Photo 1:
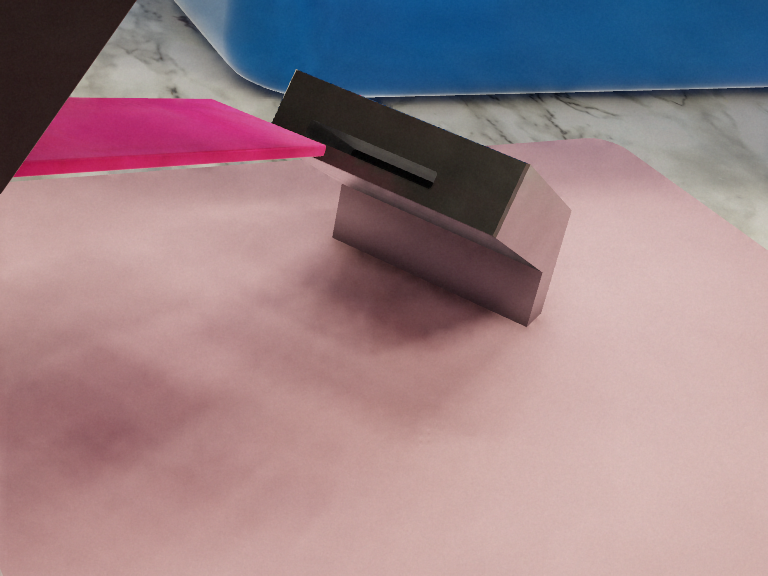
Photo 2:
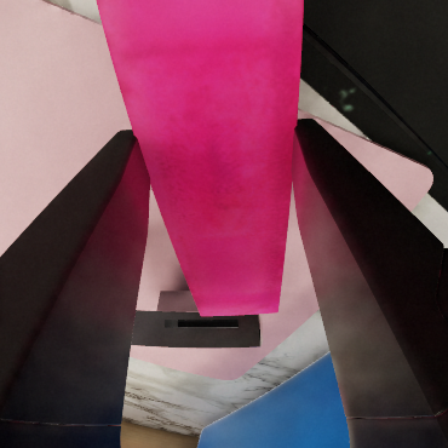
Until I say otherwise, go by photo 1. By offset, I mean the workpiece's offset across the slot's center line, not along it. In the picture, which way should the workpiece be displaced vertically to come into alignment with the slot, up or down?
Down

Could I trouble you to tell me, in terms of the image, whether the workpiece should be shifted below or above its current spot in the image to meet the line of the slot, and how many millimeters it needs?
Below, 3.6 mm

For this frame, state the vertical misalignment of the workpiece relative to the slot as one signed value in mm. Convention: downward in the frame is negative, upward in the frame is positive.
+3.6 mm

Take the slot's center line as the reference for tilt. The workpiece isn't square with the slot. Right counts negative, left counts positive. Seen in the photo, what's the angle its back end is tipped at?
10°

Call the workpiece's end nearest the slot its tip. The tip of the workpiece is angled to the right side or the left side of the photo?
It is angled to the right side.

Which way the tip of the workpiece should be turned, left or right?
It should be turned to the left.

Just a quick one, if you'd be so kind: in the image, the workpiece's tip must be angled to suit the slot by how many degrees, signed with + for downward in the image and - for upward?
+15°

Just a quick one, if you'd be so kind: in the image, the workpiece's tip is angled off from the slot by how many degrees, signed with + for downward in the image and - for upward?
-15°

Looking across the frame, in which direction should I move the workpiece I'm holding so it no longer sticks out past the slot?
To the right.

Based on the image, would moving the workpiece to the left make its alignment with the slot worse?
Yes
